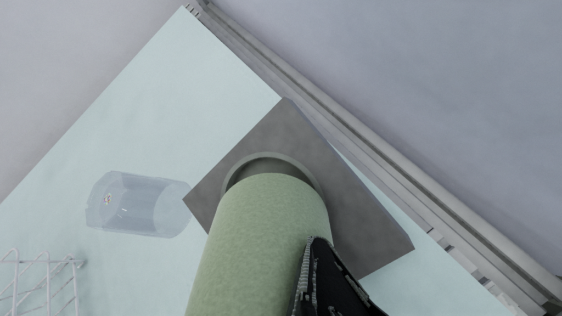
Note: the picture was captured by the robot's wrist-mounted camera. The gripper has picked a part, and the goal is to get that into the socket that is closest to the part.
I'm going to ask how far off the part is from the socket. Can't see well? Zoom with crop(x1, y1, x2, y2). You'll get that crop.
crop(110, 46, 380, 316)
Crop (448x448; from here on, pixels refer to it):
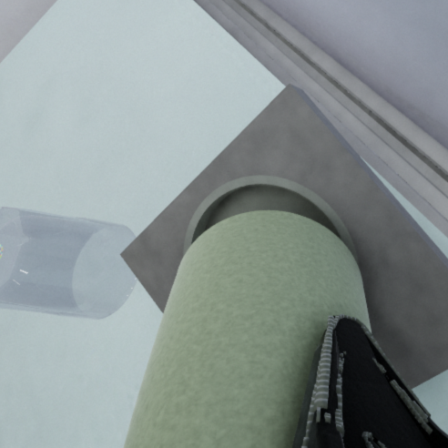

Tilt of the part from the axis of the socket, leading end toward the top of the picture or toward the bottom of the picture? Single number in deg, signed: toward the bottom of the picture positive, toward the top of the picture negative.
-9

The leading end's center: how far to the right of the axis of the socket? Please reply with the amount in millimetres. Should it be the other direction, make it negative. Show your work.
Leading end at (269,297), socket at (264,268)
Gap along the axis ≈ 16.3 mm
Pushed straight in, it lands at (281,283)
Its miss has a component of 17.1 px right
Scale that way ≈ 1.96 px/mm
Offset = 17.1 / 1.96 = 8.7 mm
So: 8.7

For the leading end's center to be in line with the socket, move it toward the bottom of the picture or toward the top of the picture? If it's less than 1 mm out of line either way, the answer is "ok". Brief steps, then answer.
Leading end at (269,297), socket at (264,268)
Gap along the axis ≈ 16.3 mm
Pushed straight in, it lands at (281,283)
Its miss has a component of 12.8 px toward the bottom of the picture
Scale that way ≈ 1.99 px/mm
Offset = 12.8 / 1.99 = 6.4 mm
So: up

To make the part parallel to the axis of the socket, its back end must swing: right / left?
left

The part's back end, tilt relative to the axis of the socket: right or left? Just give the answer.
right
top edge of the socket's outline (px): (263,184)
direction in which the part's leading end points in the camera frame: [0.00, -0.28, 0.96]
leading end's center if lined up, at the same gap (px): (250,281)
